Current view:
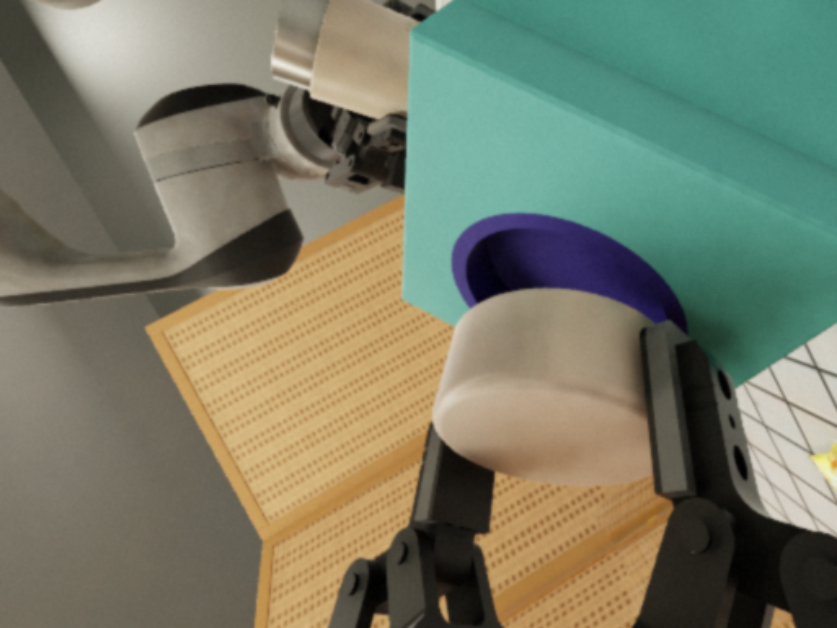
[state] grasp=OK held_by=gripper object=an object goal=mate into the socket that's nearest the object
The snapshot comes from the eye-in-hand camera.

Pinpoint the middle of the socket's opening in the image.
(560, 308)
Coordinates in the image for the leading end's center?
(560, 355)
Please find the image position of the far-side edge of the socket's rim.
(541, 355)
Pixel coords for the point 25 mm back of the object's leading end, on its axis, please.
(552, 440)
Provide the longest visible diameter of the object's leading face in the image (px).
220 px
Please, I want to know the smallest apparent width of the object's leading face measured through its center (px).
117 px
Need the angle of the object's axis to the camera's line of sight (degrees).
59.0°
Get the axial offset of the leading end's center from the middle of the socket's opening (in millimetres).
15.2 mm
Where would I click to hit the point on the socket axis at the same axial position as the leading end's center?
(542, 347)
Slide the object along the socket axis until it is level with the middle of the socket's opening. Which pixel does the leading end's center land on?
(577, 315)
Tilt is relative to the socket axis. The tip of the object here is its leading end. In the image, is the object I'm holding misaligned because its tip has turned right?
No
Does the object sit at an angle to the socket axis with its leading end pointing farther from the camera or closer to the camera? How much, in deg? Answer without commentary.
farther, 3.9°
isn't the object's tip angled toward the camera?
no
